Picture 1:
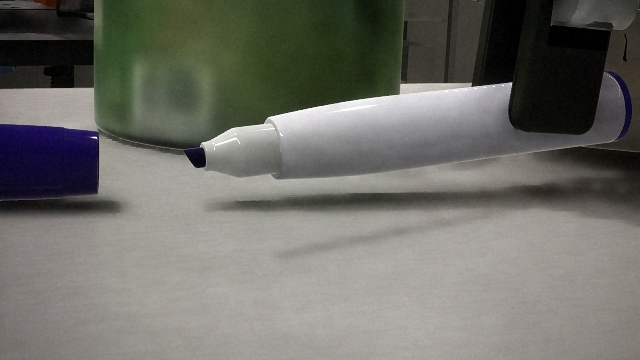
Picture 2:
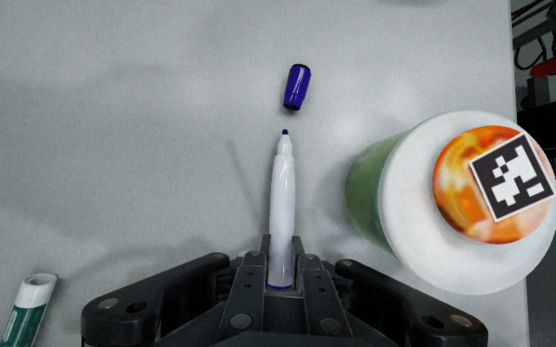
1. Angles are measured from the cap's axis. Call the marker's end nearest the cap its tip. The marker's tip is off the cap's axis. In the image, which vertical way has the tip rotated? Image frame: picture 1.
Down
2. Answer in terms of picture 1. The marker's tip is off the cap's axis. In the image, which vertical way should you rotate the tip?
Up
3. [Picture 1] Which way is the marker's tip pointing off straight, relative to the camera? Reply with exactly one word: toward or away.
toward
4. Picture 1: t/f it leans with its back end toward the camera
false
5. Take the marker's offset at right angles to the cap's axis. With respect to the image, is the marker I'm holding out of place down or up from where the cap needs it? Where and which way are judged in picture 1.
up
